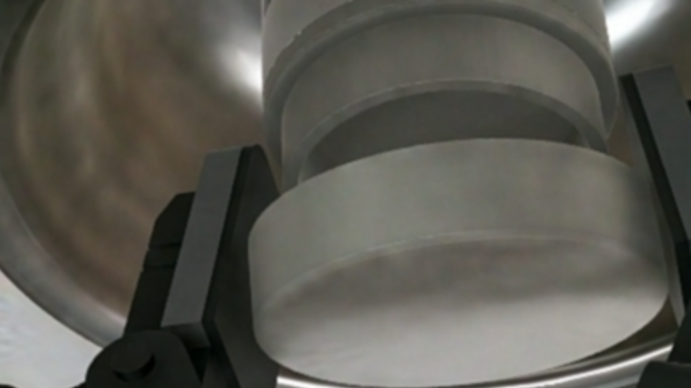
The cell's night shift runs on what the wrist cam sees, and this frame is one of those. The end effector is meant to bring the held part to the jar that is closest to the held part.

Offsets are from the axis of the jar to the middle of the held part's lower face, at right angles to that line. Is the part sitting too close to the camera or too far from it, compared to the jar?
Too close

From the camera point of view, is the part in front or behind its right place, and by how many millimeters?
In front, 3.0 mm

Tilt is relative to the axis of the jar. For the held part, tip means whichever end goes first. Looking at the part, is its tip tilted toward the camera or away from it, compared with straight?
toward

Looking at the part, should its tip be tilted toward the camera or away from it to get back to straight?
away

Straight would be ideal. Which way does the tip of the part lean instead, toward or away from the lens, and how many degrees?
Toward the lens, 12°

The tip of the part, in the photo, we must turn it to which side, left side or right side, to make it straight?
right

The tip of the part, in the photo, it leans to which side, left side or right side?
left

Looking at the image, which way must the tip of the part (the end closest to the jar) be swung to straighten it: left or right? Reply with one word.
right
